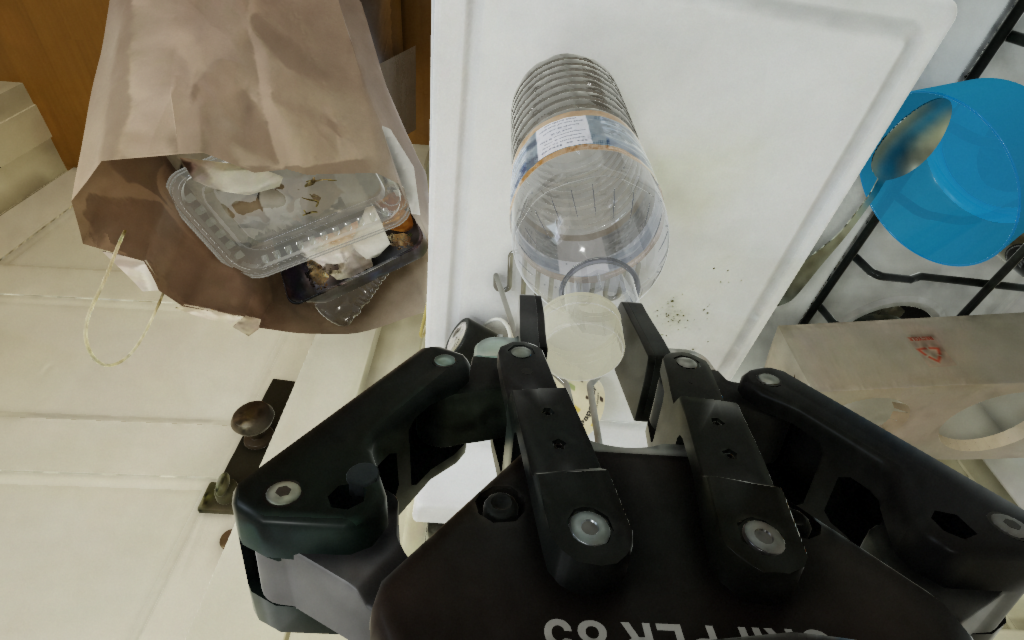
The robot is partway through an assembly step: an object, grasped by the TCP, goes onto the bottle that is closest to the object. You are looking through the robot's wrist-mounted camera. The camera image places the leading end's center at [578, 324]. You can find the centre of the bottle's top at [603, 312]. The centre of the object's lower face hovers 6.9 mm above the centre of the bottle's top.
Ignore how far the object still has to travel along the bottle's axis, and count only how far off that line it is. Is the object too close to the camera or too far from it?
Too close
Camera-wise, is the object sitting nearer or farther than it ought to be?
nearer
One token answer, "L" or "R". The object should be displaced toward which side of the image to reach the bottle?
R
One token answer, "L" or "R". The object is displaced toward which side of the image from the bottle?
L
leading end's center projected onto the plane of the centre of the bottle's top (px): [576, 311]
